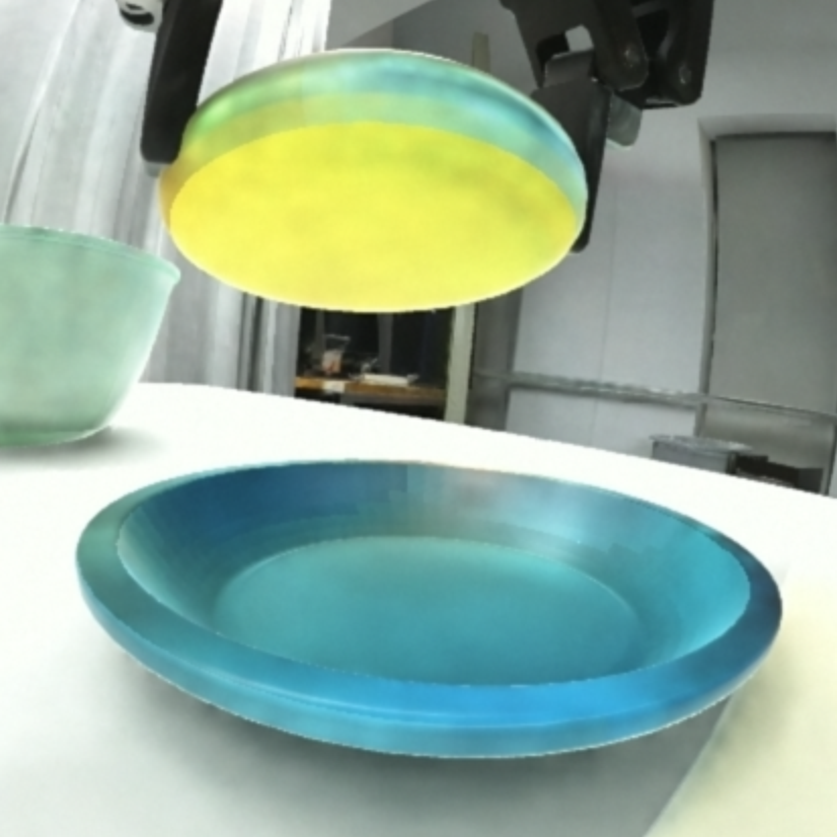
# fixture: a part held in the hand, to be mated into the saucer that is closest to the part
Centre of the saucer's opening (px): [449, 519]
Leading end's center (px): [375, 257]
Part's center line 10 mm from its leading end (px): [375, 208]
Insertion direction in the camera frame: [-0.09, 0.98, 0.17]
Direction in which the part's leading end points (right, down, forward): [0.02, 1.00, -0.05]
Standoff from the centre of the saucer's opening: 40.0 mm
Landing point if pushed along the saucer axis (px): [355, 486]
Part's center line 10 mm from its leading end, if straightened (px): [380, 203]

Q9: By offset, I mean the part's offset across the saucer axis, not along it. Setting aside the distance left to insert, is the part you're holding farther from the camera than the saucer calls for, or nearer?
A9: Farther

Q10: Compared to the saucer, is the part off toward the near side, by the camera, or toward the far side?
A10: Toward the far side, 17.0 mm.

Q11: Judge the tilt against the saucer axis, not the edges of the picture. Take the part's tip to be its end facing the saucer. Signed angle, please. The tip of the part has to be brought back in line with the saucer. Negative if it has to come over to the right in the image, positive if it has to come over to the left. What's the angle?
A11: 6°

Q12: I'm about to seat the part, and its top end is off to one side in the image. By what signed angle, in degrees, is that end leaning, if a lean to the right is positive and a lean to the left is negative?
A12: -6°

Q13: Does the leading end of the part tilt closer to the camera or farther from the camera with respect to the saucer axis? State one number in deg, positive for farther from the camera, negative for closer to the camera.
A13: -12

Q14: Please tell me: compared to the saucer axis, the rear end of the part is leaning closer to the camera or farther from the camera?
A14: Farther
